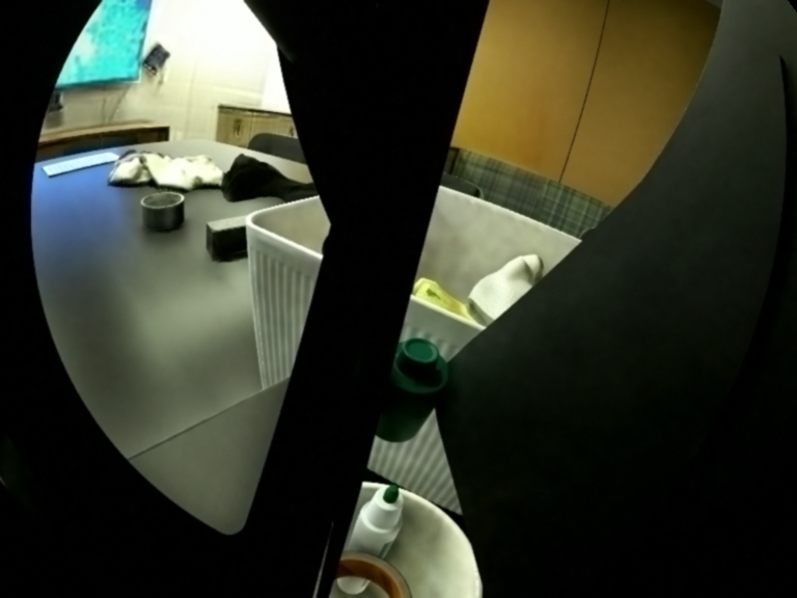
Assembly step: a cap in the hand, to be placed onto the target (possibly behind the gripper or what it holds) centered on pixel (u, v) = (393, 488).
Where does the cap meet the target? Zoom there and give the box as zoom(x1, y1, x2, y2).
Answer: zoom(240, 330, 440, 530)
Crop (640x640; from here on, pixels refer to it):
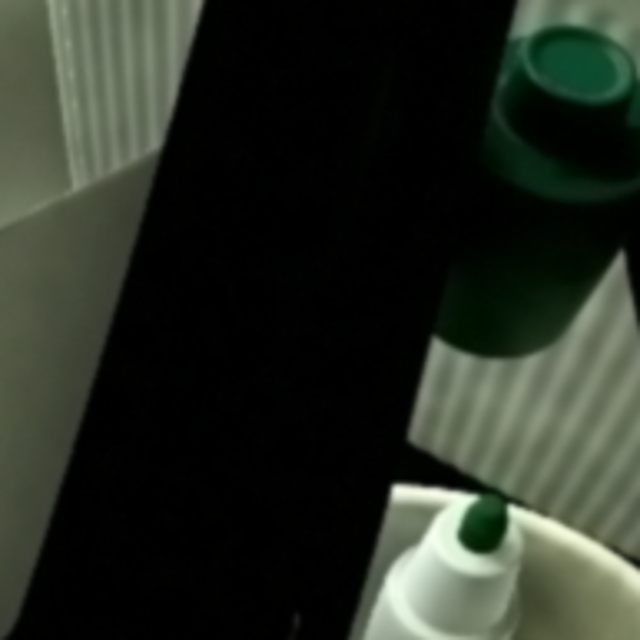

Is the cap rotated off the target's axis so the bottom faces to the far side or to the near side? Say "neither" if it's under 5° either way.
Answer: neither

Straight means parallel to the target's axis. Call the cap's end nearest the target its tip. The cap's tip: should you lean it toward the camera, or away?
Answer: toward

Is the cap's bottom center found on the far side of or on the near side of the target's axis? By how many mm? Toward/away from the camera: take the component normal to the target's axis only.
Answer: 4.4 mm to the far side
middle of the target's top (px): (492, 505)
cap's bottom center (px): (489, 287)
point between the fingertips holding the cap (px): (533, 139)
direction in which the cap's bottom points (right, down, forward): [-0.23, 0.82, 0.53]
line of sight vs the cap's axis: 38.4°
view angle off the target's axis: 30.7°
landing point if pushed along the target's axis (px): (430, 445)
